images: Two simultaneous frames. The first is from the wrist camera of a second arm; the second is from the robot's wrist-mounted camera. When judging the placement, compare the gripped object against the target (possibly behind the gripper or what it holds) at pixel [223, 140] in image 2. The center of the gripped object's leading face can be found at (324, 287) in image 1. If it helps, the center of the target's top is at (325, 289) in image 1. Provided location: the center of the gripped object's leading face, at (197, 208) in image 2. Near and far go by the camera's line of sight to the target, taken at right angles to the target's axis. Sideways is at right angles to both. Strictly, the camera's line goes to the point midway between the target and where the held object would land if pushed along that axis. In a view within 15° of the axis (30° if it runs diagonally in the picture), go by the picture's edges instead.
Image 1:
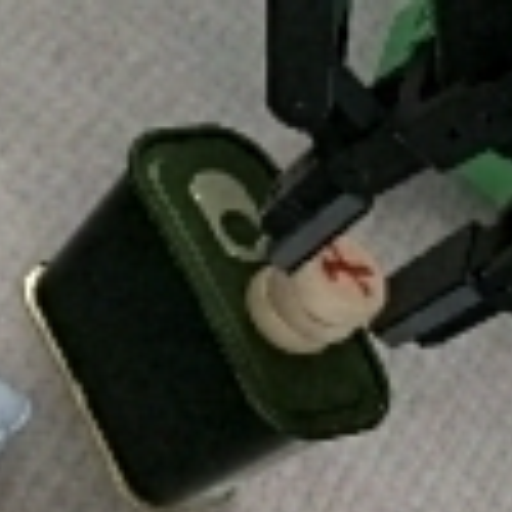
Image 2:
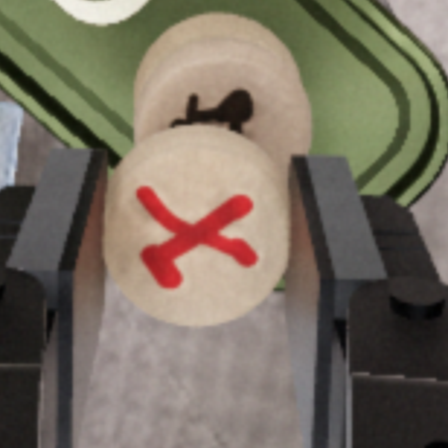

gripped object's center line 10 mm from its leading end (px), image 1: (346, 270)
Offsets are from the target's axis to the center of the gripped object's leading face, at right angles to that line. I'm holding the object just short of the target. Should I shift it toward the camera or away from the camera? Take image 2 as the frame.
I should shift it toward the camera.
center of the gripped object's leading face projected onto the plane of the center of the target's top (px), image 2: (197, 183)
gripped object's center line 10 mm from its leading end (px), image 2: (196, 240)
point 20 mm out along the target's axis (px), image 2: (225, 204)
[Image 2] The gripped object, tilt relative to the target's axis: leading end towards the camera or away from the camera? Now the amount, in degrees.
away, 3°
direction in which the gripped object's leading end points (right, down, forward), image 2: [0.00, -0.15, 0.99]
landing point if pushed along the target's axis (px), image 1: (308, 298)
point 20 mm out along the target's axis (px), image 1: (369, 259)
